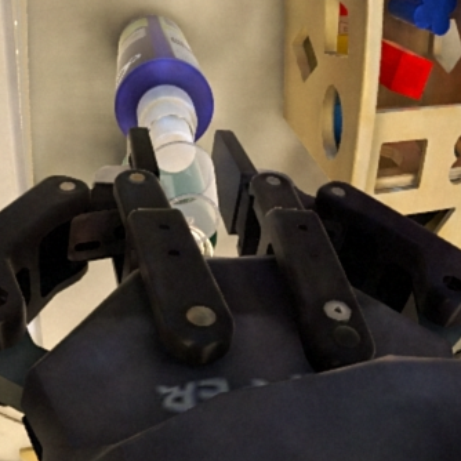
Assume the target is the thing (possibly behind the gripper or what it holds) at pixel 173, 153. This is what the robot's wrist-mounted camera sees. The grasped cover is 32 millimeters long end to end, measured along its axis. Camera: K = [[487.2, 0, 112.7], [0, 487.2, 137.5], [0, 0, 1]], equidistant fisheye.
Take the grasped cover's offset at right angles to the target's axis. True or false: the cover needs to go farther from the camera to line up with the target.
True
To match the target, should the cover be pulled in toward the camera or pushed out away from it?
Pushed out
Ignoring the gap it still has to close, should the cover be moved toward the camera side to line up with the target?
No
